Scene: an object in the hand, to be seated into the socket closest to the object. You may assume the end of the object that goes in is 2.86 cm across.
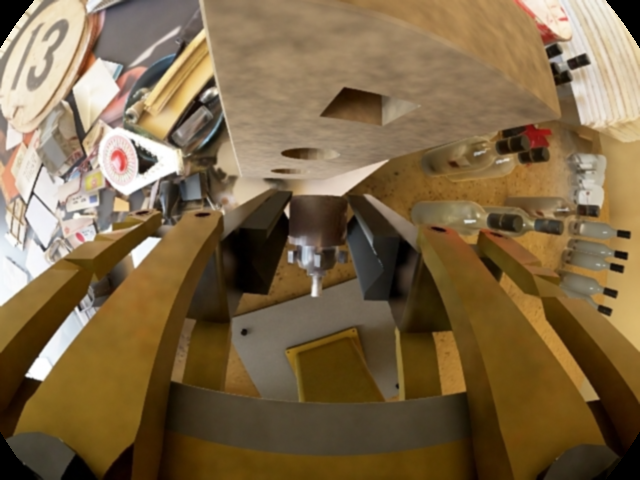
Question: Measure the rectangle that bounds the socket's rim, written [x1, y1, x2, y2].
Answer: [280, 147, 339, 159]
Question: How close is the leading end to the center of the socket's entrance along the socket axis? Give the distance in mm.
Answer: 21 mm
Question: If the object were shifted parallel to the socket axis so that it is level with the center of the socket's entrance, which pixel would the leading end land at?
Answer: (319, 154)
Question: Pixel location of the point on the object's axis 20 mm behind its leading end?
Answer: (317, 236)
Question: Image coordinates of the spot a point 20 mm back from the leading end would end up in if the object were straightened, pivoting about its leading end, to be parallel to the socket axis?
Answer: (317, 236)
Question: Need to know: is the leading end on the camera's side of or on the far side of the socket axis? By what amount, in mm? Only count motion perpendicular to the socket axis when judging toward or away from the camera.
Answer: Can't tell exactly from this view: probably between 9 mm to the camera's side and 2 mm to the far side. I'd look again from closer, or from another side.
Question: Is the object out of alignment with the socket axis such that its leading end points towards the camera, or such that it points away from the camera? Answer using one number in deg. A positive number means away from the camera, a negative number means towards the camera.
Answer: 1
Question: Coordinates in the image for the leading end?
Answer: (318, 196)
